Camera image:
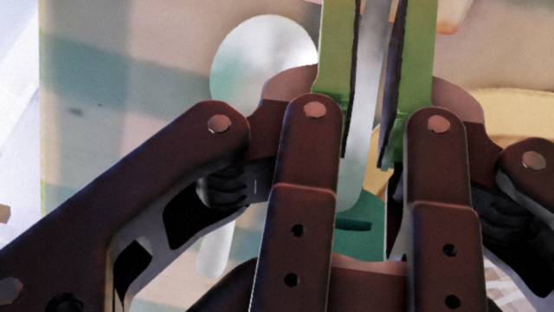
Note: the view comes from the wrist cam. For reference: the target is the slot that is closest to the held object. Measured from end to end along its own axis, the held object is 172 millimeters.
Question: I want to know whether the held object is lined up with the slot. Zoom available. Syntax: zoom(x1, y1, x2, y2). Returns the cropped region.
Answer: zoom(260, 80, 420, 240)
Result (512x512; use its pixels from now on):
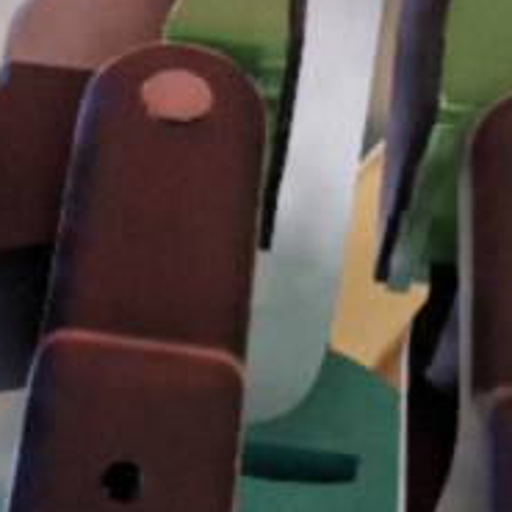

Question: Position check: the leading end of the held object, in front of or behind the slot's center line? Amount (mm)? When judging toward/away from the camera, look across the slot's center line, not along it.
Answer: 4.1 mm behind

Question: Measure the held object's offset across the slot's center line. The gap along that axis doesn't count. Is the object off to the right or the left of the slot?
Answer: It's off to the left.

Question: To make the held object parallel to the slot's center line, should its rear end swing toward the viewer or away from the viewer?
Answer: away
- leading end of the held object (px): (237, 418)
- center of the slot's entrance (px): (273, 462)
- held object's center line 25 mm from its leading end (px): (265, 281)
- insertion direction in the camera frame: [-0.06, 0.69, 0.72]
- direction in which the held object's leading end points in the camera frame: [-0.05, 0.63, 0.77]
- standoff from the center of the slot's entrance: 1.1 mm
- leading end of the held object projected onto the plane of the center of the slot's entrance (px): (236, 425)
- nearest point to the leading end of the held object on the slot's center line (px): (275, 456)
